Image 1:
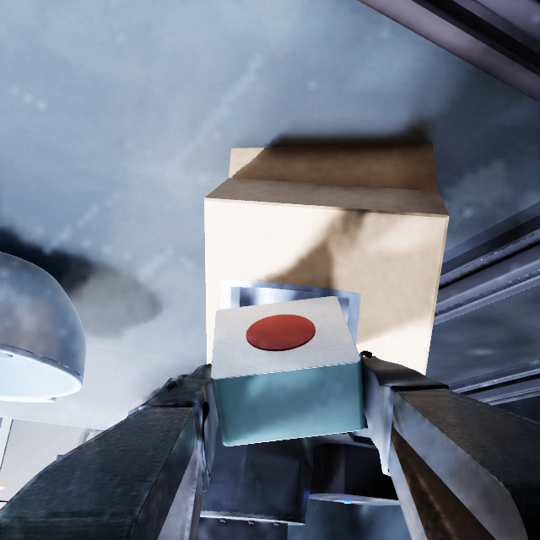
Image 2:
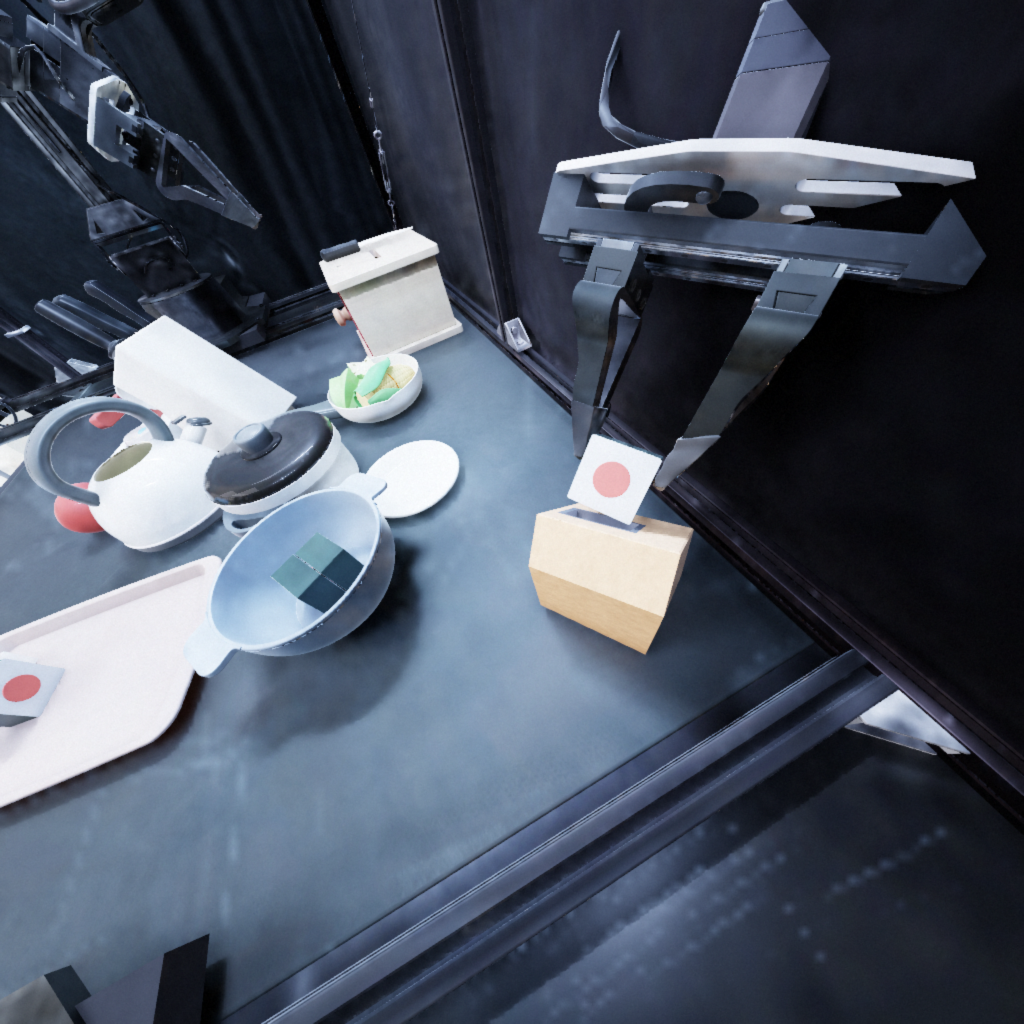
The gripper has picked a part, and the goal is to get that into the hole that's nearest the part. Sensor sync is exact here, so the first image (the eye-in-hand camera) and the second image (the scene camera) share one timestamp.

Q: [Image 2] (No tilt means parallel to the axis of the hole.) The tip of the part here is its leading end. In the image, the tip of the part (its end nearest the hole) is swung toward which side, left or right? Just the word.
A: left
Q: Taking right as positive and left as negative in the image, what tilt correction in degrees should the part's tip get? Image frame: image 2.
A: 12°
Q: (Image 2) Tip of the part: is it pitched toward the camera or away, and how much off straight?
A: Away, 5°
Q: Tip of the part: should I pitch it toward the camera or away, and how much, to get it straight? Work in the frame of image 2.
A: Toward, 5°
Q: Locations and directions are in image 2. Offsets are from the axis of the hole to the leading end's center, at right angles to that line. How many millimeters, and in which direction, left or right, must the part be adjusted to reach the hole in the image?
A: 1.5 mm, right
